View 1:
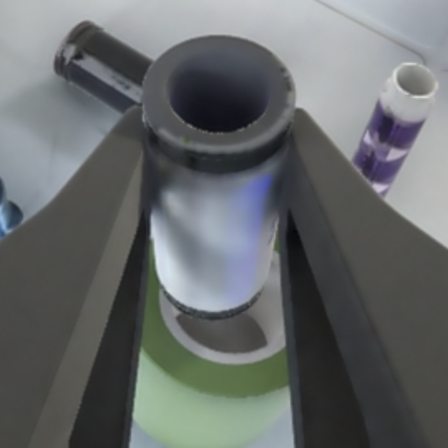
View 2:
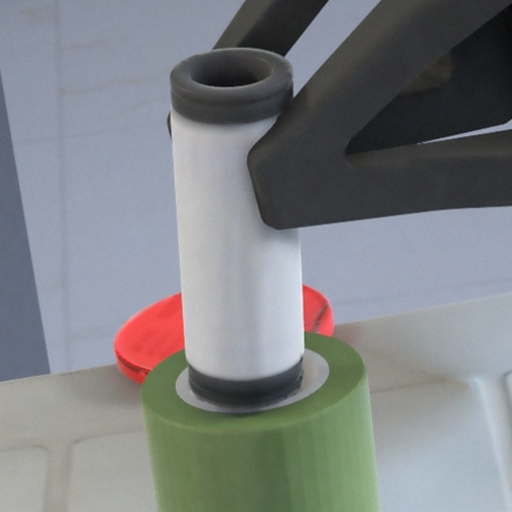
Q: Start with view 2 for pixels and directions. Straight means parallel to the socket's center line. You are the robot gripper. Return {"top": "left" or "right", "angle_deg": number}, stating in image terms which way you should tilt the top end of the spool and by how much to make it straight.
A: {"top": "left", "angle_deg": 4}
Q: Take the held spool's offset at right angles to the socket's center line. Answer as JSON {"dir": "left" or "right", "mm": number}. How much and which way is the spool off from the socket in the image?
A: {"dir": "left", "mm": 1.1}
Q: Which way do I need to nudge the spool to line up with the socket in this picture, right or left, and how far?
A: Right, 1.1 mm
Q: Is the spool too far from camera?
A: No
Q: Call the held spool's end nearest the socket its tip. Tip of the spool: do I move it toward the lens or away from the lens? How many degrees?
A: Toward the lens, 4°
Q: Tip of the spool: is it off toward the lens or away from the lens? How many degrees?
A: Away from the lens, 4°
